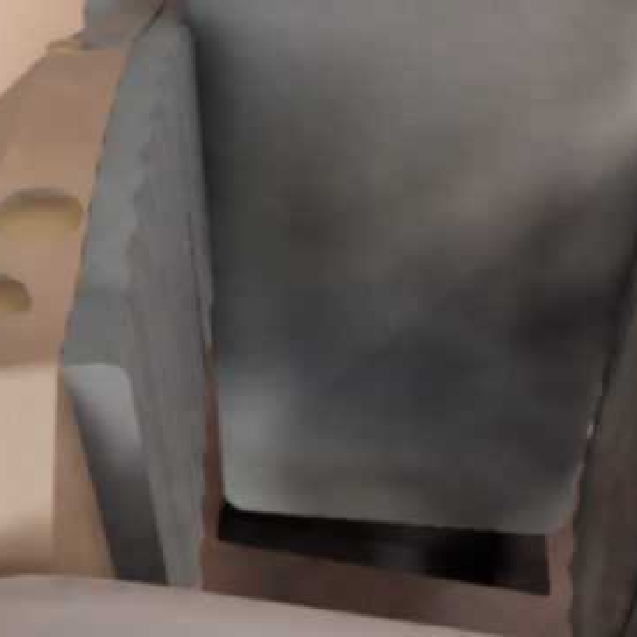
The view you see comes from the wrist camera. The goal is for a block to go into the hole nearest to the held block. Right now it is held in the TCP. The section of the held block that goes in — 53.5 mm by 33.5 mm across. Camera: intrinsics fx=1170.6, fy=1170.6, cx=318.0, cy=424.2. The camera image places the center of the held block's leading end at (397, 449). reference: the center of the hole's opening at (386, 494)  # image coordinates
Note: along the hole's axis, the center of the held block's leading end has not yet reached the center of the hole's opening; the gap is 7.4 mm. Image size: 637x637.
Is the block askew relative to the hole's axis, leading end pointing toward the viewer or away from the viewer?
Away

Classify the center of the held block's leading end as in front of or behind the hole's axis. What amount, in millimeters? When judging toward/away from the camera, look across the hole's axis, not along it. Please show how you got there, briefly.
Leading end at (397, 449), hole at (386, 494)
Gap along the axis ≈ 7.4 mm
Pushed straight in, it lands at (388, 482)
Its miss has a component of 12.2 px away from the viewer
Scale that way ≈ 3.96 px/mm
Offset = 12.2 / 3.96 = 3.1 mm
Final answer: Behind, 3.1 mm

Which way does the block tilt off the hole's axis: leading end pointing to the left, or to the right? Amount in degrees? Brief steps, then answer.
Leading end at (397, 449)
50 mm back along its center line: (419, 198)
If it were straight, that would be at (474, 184)
The difference has a component of 48.4 px to the left
At about 7.31 px/mm, that's 48.4 / 7.31 = 6.6 mm
Its back end leans asin(6.6 / 50) = 8° that way, so its leading end points to the right
Final answer: Right, 8°

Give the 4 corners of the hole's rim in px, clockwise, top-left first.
(239, 402), (535, 454), (552, 597), (213, 540)

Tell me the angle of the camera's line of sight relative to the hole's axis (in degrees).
48°

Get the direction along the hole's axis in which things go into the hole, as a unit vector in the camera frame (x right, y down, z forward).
[-0.17, 0.75, 0.64]

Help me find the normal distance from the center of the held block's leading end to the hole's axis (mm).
3.1 mm
